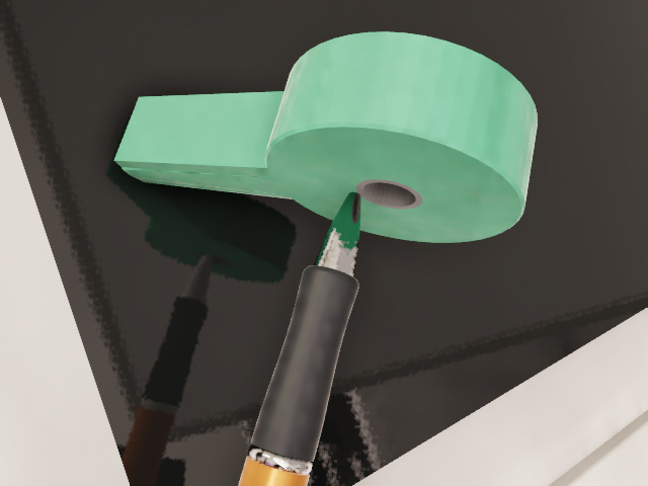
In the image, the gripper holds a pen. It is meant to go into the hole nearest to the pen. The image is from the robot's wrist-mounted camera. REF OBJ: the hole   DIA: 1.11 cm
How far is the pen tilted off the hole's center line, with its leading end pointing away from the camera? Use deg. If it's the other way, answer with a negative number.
-2
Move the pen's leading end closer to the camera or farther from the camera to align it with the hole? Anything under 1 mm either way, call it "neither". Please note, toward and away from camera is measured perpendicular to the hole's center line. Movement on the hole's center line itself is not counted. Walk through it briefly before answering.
Leading end at [355, 194], hole at [388, 194]
Gap along the axis ≈ 0.3 mm
Pushed straight in, it lands at [355, 192]
Its miss has a component of 5.6 px farther from the camera
Scale that way ≈ 1.88 px/mm
Offset = 5.6 / 1.88 = 3.0 mm
So: Closer
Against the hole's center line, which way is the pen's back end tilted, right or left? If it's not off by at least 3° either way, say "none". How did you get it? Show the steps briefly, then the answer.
Leading end at [355, 194]
50 mm back along its center line: [287, 434]
If it were straight, that would be at [294, 437]
The difference has a component of 8.4 px left
At about 5.36 px/mm, that's 8.4 / 5.36 = 1.6 mm
Its back end leans asin(1.6 / 50) = 2° that way, so its leading end points right
So: none
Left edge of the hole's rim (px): [362, 188]
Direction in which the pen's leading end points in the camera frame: [0.27, -0.93, 0.26]
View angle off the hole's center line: 67°
